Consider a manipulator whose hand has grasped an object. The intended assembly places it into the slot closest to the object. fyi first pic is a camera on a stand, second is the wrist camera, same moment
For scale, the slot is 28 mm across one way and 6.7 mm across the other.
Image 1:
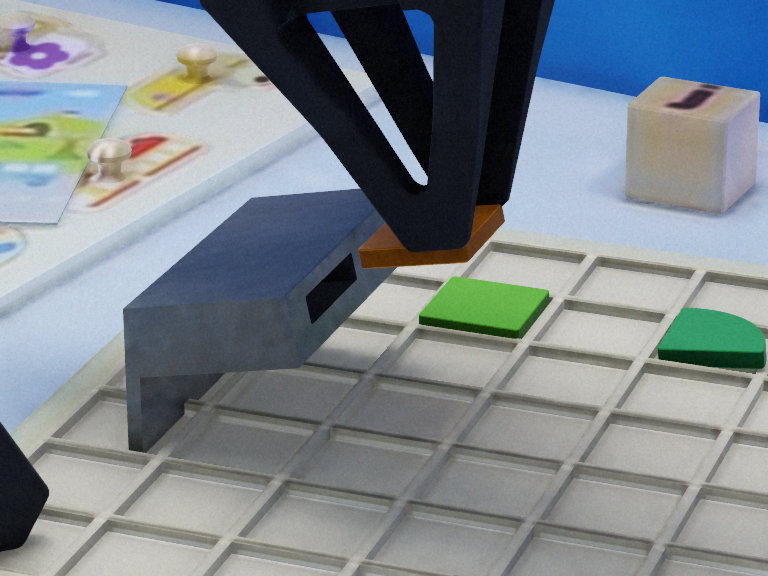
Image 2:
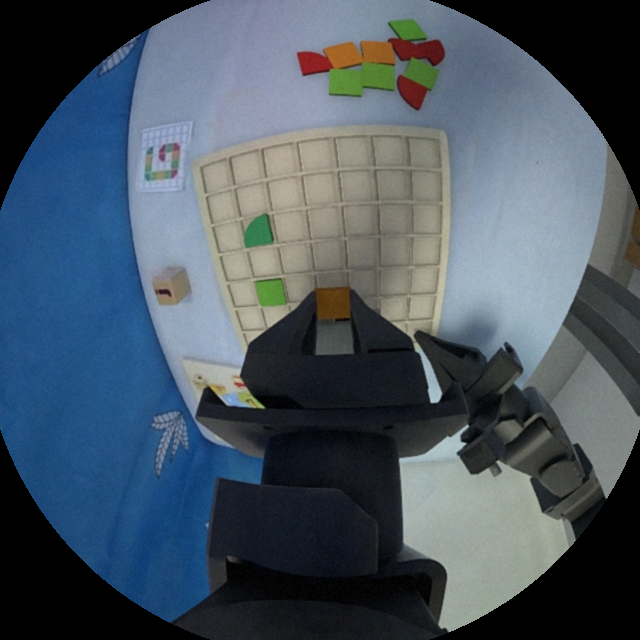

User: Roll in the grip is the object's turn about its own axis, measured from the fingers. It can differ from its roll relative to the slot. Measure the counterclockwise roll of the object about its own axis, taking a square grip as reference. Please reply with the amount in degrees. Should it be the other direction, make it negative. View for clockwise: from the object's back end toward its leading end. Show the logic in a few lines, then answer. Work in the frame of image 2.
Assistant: Across its leading end, its midline runs from (317, 317) to (351, 315)
Square in the fingers, that would run from (317, 317) to (351, 315)
So it's rolled about 0°
=> 0
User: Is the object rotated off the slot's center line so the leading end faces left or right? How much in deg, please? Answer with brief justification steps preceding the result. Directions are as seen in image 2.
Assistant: Leading end at (334, 316)
20 mm back along its center line: (332, 295)
If it were straight, that would be at (332, 296)
The difference has a component of 0.3 px right
At about 1.42 px/mm, that's 0.3 / 1.42 = 0.2 mm
Its back end leans asin(0.2 / 20) = 1° that way, so its leading end points left
=> Left, 1 degree
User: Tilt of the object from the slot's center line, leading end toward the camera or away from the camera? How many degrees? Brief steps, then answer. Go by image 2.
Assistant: If it were straight, the object would be seen about 46° from end-on
It's seen about 47° from end-on
Its back end leans 47 - 46 = 1° away from the camera, so its leading end points toward the camera
=> Toward, 1 degree
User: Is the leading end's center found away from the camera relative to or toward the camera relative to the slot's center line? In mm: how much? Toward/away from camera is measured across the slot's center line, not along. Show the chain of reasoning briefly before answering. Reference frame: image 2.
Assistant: Image 2: leading end at (334, 316), slot at (351, 317)
Image 1: leading end at (379, 238), slot at (331, 287)
Let g be the gap along the axis, d the offset away from image 2's camera, and s the offset to the right in image 2
s ≈ -13.0 mm
In image 2 it looks 1.3 mm out along the axis: 0.72 g + 0.7 d + 0.03 s = 1.3
In image 1 it looks -10.3 mm across the axis (down is positive): 0.93 d + 0.36 s = -10.3
Solving: g = 8.2 mm, d = -6.0 mm
=> Toward, 6.0 mm
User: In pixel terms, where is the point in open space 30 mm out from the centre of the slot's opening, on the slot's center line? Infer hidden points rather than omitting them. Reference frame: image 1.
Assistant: (455, 279)
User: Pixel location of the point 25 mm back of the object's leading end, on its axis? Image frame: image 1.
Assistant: (481, 232)
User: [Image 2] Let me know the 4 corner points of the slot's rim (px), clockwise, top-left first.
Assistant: (334, 315), (368, 313), (369, 319), (333, 321)
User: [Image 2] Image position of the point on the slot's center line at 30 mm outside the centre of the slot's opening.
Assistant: (350, 287)
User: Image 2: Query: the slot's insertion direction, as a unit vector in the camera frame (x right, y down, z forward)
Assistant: [0.12, 0.71, 0.69]
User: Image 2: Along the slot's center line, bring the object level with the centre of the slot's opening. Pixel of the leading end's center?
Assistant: (335, 324)
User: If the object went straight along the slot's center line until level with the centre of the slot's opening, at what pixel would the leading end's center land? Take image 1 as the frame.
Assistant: (346, 241)
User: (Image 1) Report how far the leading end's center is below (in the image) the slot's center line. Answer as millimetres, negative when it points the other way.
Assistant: -10.2
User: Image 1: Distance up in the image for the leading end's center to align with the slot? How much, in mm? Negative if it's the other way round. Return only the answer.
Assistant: -10.2
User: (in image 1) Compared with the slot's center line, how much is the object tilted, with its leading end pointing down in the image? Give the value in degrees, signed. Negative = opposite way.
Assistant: -1
